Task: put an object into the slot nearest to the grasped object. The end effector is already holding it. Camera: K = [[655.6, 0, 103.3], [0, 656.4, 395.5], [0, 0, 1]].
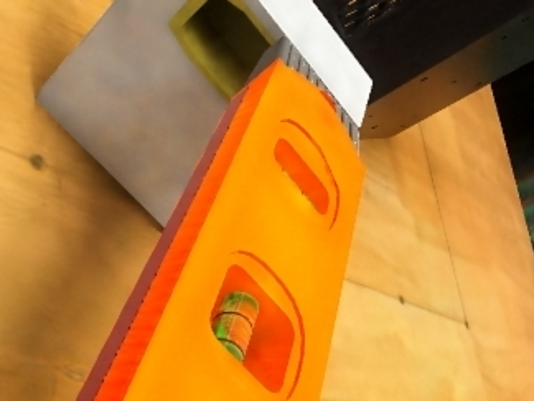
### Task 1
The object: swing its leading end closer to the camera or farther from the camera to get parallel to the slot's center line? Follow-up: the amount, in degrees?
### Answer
4 deg closer
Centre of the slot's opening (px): (241, 63)
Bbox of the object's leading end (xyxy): [263, 32, 360, 146]
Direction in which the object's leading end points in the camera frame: [0.35, -0.71, 0.61]
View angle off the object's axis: 24 deg
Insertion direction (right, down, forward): [0.36, -0.76, 0.55]
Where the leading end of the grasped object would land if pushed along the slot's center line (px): (316, 82)
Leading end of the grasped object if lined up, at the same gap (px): (237, 72)
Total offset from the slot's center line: 24.9 mm
